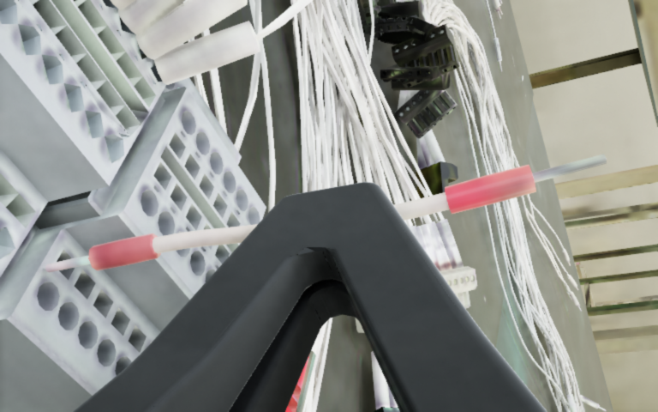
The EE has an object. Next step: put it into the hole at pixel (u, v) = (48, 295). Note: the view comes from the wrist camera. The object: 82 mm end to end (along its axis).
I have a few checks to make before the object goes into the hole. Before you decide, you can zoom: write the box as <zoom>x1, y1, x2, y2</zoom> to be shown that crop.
<zoom>0, 110, 280, 390</zoom>
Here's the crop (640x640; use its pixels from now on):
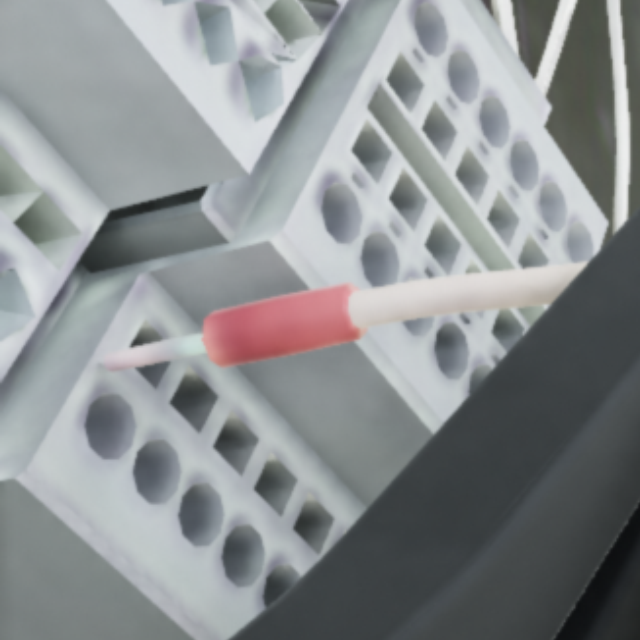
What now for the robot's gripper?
Tilt the object's back end 11° towards the camera, pivoting on its leading end. Move the object 0.004 m down in the image. Then guide it straight in.
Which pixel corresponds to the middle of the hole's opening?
[110, 425]
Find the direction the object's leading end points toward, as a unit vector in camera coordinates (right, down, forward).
[-0.96, 0.19, 0.21]
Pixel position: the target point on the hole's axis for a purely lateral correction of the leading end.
[120, 423]
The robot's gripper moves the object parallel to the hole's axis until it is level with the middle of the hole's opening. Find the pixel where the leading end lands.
[97, 364]
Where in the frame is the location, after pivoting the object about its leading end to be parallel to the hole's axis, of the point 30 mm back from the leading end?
[481, 288]
